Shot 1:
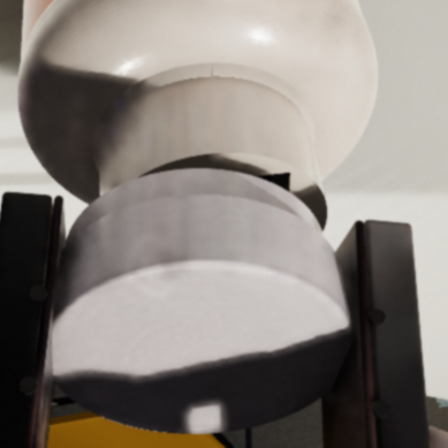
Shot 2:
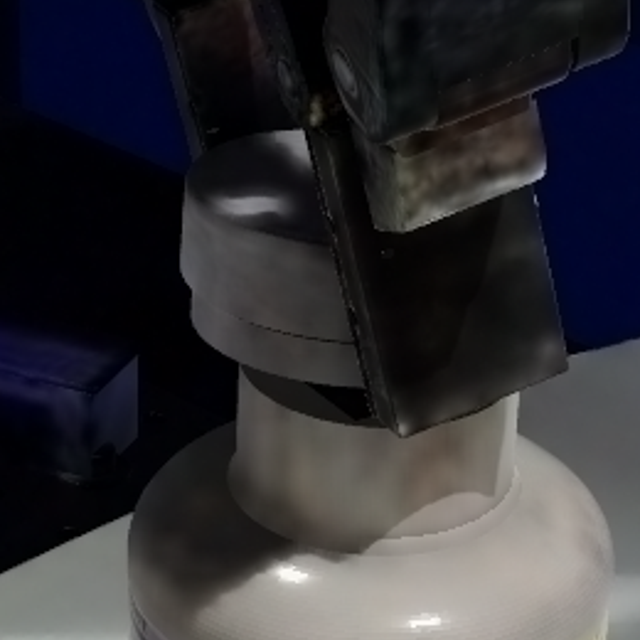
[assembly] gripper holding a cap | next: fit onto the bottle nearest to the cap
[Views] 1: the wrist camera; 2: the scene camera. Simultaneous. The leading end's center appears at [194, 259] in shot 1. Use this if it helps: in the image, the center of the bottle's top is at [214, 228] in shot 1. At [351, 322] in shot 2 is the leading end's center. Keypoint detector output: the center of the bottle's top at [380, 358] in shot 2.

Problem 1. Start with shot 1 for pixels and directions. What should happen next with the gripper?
Tilt the cap's tail end 3° right and 4° farther from the camera, pivoting on its leading end. Move the cap 3 mm right and 2 mm closer to the camera. Then slide it straight on.
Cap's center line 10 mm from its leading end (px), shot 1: [196, 318]
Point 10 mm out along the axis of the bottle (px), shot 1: [222, 288]
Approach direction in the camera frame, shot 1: [-0.07, -0.78, 0.63]
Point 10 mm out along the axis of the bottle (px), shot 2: [383, 279]
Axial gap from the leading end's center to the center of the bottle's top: 4 mm
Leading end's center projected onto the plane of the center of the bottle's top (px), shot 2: [349, 350]
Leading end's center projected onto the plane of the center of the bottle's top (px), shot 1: [192, 238]
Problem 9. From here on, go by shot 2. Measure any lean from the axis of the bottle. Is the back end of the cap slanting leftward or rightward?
It slants rightward.
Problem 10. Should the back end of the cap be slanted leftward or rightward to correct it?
It should be slanted leftward.
